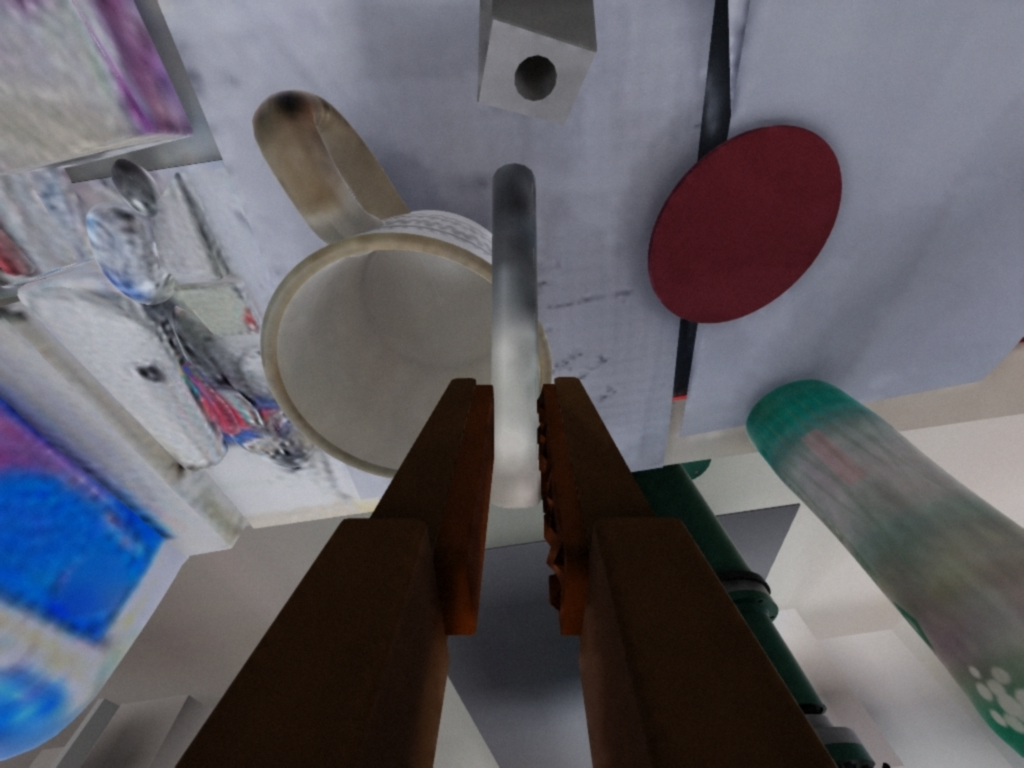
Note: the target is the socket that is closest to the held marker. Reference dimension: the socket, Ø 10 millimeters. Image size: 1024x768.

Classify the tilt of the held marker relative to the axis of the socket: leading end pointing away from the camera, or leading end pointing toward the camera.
toward
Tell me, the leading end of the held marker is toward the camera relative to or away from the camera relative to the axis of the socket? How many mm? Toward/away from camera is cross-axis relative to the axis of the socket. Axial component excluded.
toward, 2.9 mm
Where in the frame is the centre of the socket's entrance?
(535, 79)
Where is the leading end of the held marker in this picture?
(513, 177)
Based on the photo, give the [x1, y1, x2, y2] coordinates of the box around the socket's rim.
[514, 55, 556, 100]
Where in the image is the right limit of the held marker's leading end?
(535, 176)
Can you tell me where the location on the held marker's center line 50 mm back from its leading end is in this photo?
(515, 419)
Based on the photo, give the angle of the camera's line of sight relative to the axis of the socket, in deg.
36 deg
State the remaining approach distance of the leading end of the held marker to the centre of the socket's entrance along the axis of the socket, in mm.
30.0 mm
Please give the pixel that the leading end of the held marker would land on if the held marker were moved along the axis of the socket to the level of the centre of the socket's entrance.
(513, 67)
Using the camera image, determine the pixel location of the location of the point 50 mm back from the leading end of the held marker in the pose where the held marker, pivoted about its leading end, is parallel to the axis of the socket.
(515, 417)
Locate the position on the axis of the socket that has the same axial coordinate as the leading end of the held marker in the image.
(538, 187)
